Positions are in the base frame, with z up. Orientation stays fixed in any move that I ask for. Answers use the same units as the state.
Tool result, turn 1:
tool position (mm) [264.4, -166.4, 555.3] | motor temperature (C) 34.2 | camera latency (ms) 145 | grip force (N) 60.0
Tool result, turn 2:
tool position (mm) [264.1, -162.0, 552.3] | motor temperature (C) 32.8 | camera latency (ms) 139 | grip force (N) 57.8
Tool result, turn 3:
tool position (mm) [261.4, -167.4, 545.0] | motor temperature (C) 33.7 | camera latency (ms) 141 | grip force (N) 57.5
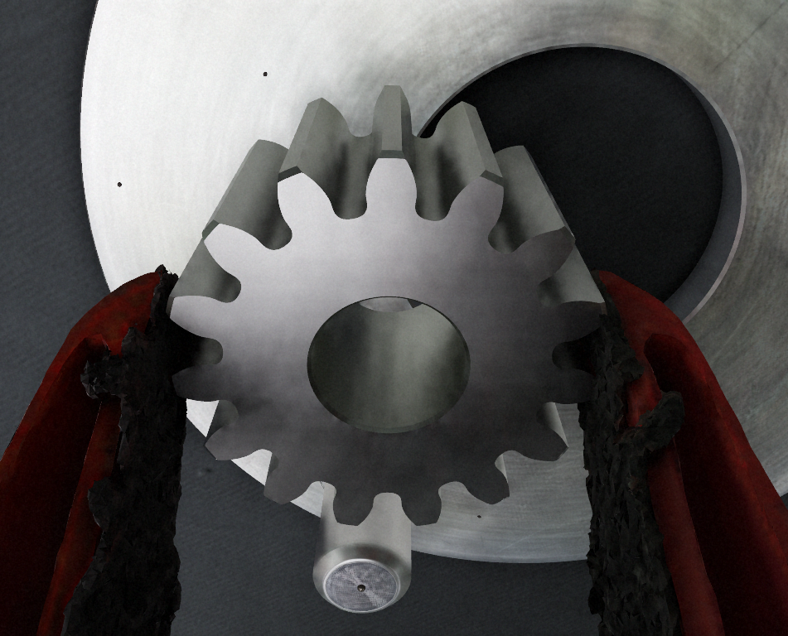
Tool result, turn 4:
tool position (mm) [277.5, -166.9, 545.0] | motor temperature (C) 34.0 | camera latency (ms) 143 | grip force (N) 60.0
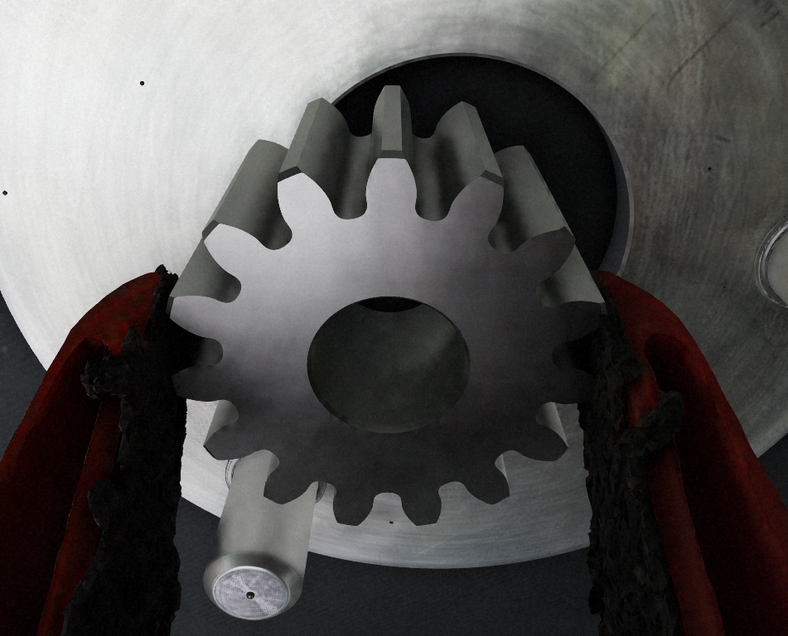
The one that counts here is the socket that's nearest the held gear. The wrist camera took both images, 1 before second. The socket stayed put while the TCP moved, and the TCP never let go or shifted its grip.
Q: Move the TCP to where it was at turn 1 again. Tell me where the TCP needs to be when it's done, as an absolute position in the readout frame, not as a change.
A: [264.4, -166.4, 555.3]
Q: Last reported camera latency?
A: 143 ms
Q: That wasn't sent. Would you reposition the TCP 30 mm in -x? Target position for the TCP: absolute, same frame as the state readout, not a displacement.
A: [247.5, -166.9, 545.0]
